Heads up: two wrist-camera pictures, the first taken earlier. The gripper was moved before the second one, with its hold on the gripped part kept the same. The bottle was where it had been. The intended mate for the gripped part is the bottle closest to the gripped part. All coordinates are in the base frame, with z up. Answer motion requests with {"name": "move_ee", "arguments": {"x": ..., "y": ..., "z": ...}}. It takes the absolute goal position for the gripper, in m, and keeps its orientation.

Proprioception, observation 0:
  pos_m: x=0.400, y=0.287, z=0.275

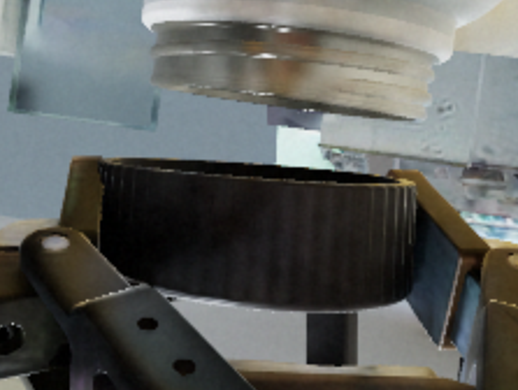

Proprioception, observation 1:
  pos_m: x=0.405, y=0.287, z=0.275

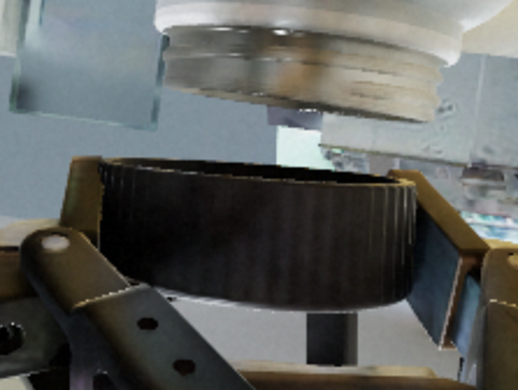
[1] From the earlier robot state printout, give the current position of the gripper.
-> x=0.405, y=0.287, z=0.275
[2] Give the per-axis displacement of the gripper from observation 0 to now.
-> x=0.005, y=0.000, z=0.000
